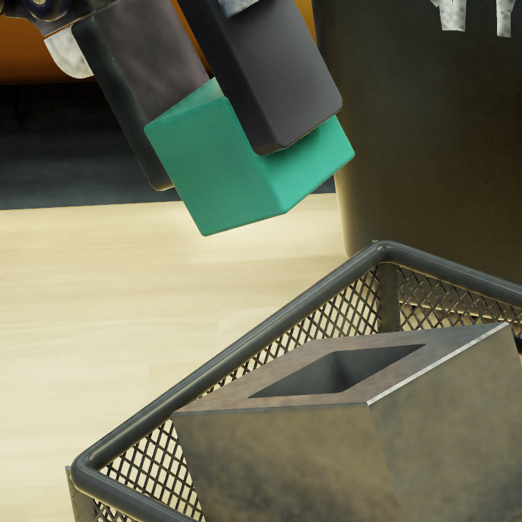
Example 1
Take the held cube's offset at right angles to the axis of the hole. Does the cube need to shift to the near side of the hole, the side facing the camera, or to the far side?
near
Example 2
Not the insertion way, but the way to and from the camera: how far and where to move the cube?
8 mm closer to the camera
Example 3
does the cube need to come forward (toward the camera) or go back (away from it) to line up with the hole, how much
forward, 8 mm
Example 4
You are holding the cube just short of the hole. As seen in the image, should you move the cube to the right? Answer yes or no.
Yes
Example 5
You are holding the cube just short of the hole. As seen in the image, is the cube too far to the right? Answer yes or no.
No
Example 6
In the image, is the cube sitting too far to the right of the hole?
No
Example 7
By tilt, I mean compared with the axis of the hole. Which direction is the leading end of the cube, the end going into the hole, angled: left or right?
right
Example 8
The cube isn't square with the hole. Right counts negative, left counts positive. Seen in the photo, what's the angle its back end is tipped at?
11°
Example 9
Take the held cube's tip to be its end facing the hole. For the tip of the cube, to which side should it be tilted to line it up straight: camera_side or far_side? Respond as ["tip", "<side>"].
["tip", "camera_side"]
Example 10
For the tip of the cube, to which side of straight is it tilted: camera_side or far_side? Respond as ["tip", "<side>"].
["tip", "far_side"]
